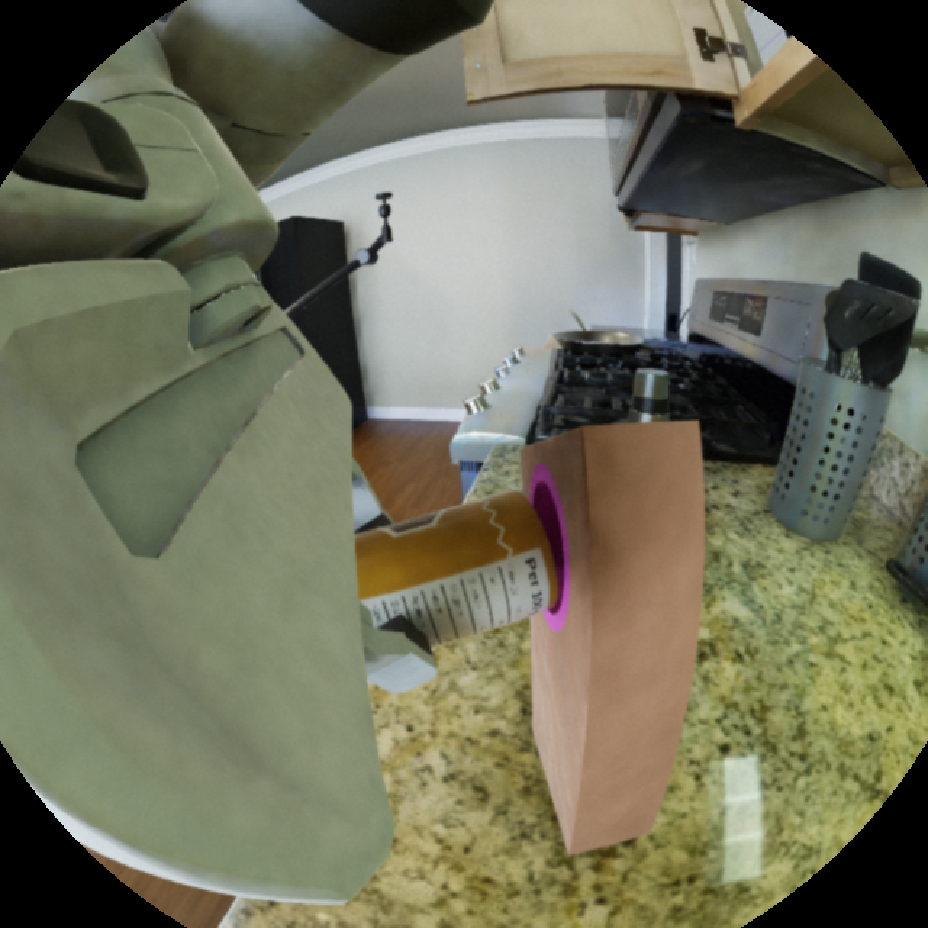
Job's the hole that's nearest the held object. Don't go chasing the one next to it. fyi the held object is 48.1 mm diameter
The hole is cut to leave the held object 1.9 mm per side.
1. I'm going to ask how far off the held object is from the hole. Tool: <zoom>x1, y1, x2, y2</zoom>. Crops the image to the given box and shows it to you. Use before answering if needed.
<zoom>290, 360, 610, 680</zoom>
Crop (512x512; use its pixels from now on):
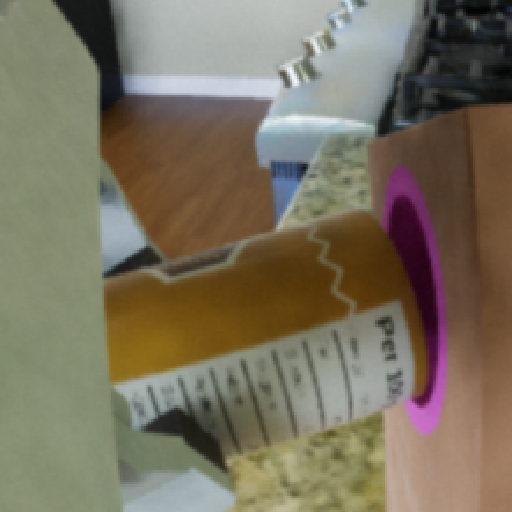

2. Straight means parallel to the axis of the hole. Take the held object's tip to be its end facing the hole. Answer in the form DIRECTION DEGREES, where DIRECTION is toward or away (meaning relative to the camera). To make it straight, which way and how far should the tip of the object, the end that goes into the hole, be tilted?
toward 6

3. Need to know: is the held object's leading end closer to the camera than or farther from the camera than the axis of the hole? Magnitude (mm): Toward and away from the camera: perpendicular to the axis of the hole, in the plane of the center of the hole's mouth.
Hard to tell from this view: somewhere between 5.0 mm closer and 7.0 mm farther. A closer look or another angle would help.

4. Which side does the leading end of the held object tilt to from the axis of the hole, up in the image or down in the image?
Up

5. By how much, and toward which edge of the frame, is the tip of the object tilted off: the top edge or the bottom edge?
12° toward the top edge
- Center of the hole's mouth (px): x=408, y=300
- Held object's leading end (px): x=384, y=302
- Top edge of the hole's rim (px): x=397, y=195
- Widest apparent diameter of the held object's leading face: 199 px
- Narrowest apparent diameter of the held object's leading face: 55 px
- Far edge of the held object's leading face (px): x=362, y=306
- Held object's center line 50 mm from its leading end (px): x=182, y=365
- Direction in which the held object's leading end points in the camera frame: [0.95, -0.26, 0.16]
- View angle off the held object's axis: 74 degrees
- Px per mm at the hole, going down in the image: 4.1
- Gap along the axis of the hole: 5.7 mm
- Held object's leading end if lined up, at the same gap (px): x=385, y=303
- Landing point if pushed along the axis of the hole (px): x=408, y=299
